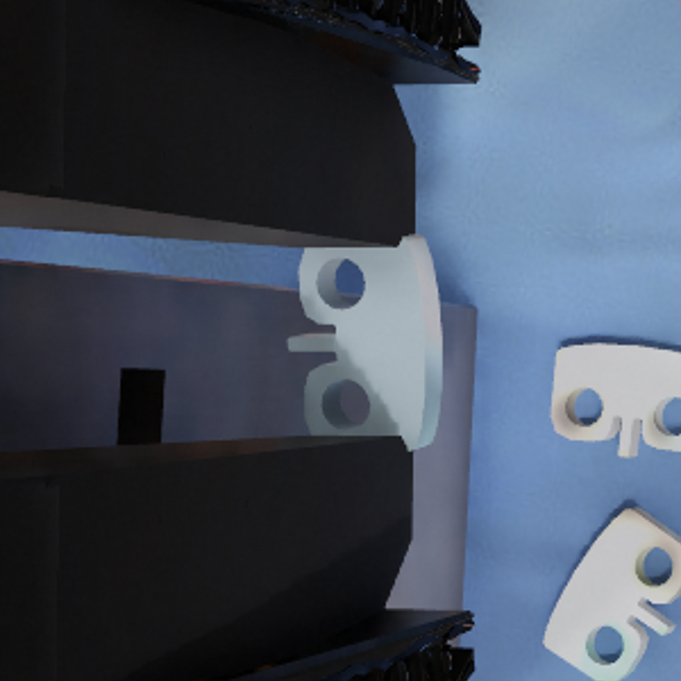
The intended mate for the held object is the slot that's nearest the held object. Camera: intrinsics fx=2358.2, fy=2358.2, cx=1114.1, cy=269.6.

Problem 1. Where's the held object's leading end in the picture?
(297, 341)
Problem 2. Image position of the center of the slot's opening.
(136, 496)
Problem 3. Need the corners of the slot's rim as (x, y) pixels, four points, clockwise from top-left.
(121, 368), (165, 369), (150, 621), (105, 629)
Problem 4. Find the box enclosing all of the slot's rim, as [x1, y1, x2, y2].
[105, 368, 165, 629]
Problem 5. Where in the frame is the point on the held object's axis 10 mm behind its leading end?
(408, 342)
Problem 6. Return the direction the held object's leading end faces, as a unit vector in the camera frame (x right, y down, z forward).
[-0.99, 0.00, 0.16]
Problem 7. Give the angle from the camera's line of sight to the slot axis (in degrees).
60
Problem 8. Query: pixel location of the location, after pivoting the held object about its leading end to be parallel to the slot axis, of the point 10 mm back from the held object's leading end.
(408, 345)
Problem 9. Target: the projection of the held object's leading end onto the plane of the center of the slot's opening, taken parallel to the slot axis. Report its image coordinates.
(167, 336)
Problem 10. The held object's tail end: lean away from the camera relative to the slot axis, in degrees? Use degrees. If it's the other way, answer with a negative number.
-1
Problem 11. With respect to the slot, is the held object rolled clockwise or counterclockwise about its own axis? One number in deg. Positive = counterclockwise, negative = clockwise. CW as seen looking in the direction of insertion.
+8
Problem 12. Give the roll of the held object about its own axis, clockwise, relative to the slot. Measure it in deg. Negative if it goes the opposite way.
-8
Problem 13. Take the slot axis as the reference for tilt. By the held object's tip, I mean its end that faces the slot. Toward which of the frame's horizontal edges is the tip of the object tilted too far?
Toward the bottom edge
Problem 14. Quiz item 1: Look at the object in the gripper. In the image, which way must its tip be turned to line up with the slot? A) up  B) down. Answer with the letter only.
A
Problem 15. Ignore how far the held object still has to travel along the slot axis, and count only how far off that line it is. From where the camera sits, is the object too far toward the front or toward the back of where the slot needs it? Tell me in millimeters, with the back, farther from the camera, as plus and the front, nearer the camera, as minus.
+3 mm
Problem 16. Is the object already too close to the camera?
No
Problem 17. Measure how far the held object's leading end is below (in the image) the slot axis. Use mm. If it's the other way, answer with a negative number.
-14
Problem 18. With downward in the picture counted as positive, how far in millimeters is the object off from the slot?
-14 mm
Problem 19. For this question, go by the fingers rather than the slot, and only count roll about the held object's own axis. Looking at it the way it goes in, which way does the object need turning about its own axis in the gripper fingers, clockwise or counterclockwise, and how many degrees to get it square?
7° clockwise
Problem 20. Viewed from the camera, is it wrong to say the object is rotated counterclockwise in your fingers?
No
